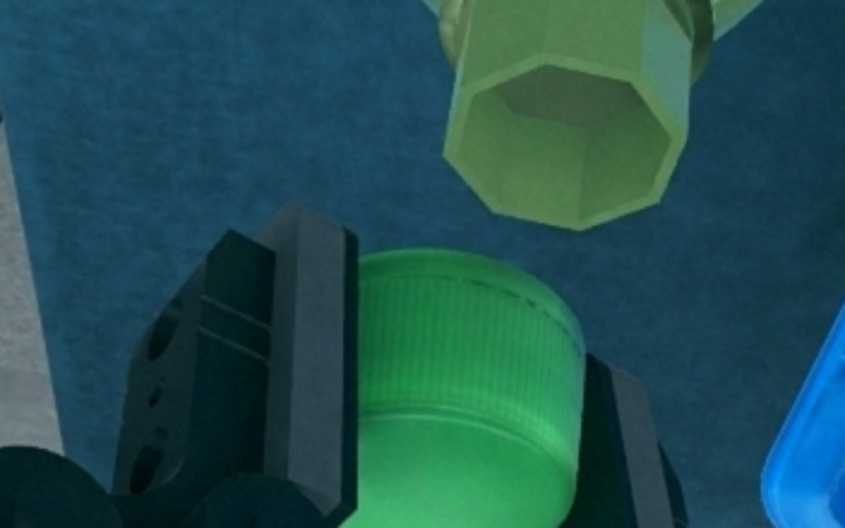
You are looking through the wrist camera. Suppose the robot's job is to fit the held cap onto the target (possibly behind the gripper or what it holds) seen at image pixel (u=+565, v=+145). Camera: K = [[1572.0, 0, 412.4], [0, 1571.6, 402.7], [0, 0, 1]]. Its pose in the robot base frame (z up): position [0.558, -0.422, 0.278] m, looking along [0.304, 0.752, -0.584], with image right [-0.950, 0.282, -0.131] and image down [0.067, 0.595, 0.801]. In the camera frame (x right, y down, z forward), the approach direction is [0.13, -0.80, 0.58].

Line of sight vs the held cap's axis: 52°
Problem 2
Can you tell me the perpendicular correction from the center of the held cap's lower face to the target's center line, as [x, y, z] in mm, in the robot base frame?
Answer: [-14.0, -8.0, 0.0]
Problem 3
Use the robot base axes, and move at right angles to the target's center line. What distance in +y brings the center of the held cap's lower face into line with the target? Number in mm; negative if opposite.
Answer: -8.0
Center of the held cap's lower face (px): (434,346)
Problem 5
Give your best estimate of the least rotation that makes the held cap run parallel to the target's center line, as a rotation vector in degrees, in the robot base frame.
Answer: [1, 3, 0]
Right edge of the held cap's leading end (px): (583,358)
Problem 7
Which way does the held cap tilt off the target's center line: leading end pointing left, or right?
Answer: Left
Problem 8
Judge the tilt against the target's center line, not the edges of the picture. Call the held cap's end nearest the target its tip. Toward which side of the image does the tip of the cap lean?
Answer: Left
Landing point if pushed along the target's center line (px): (455,213)
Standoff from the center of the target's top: 18.7 mm
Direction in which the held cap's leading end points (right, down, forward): [0.07, -0.81, 0.58]
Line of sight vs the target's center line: 44°
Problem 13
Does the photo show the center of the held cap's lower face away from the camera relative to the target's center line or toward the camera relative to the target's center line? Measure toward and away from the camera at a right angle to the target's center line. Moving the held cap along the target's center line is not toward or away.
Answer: Away
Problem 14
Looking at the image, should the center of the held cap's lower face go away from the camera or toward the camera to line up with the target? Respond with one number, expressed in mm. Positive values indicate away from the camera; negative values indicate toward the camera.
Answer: -12.1
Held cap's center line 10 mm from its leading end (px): (427,426)
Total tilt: 4°
